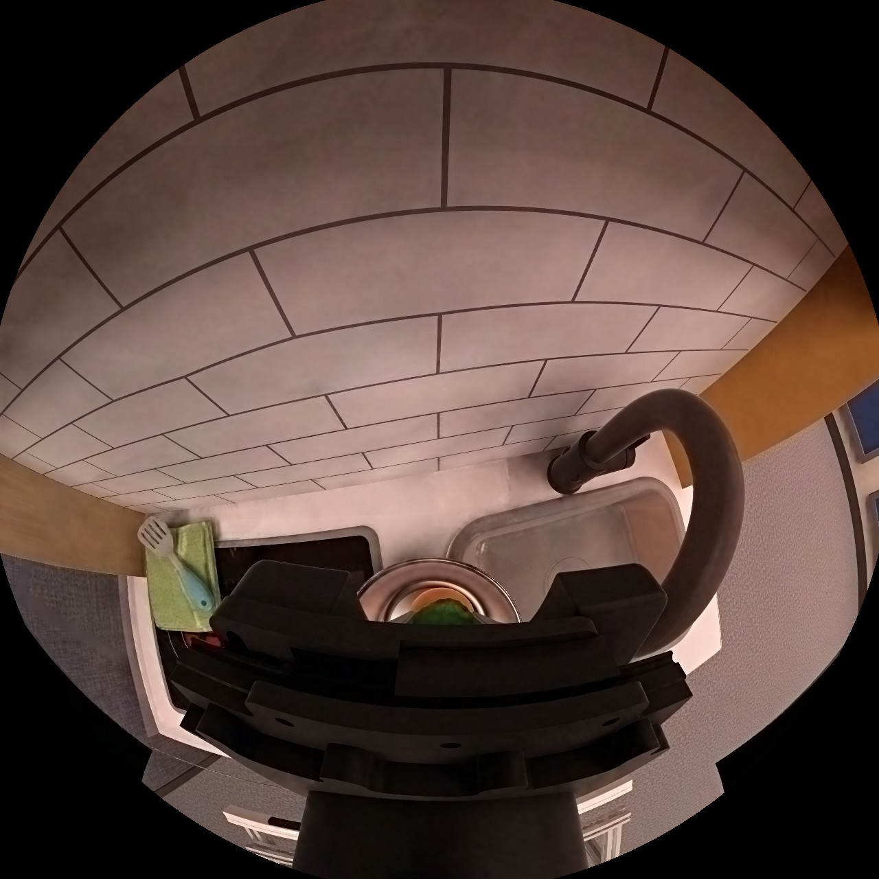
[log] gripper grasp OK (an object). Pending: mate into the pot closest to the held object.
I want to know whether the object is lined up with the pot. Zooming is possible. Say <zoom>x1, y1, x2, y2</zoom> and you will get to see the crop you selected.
<zoom>210, 370, 600, 760</zoom>
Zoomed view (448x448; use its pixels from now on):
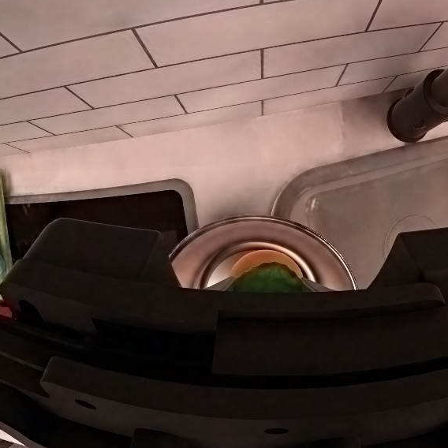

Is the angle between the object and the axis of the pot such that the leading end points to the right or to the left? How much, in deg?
1° right

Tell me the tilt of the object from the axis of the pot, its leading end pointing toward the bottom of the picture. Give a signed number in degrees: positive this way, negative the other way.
+1

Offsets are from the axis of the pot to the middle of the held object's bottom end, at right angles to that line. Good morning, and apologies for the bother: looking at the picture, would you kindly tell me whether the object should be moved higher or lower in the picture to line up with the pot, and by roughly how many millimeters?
Lower, by 22 mm

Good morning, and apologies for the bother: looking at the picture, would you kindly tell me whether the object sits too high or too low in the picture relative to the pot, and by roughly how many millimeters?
Too high, by 22 mm

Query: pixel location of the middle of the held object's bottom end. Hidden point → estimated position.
[265, 283]

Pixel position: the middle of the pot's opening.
[255, 314]

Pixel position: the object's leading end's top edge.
[265, 248]

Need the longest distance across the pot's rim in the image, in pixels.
200

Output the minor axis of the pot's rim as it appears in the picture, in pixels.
177

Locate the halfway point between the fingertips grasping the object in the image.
[265, 284]

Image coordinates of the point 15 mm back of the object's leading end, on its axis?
[265, 288]

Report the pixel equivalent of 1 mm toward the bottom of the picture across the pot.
1.6

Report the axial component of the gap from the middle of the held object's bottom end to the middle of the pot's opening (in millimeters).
19

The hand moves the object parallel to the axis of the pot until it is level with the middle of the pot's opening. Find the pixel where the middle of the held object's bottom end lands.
[265, 277]

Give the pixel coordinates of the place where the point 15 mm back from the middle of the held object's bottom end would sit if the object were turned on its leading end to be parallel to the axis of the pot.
[266, 289]
